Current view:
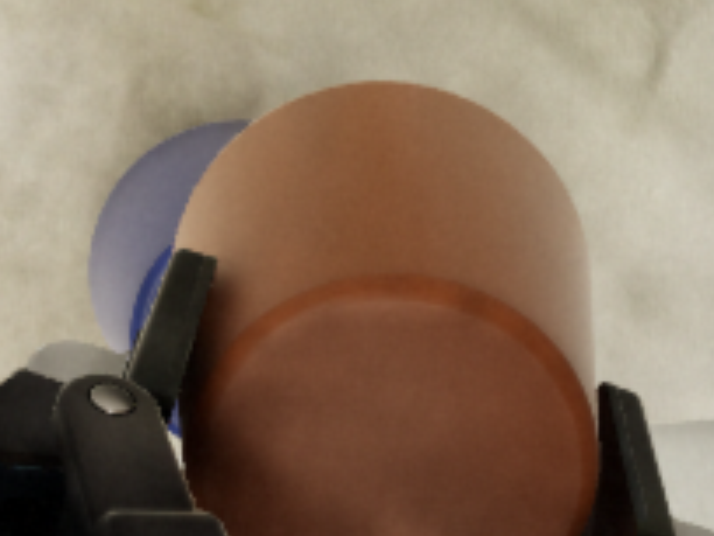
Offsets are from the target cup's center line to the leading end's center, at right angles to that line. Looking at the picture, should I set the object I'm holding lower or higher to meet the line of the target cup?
lower

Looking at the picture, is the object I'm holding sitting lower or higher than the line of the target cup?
higher

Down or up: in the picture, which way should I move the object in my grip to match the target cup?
down

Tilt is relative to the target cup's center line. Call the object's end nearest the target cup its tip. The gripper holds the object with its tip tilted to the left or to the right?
The tip is tilted to the right.

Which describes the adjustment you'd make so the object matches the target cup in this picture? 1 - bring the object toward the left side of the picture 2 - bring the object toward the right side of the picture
1

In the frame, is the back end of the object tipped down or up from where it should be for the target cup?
down

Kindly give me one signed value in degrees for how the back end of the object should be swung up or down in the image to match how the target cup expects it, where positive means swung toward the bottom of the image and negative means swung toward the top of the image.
-6°
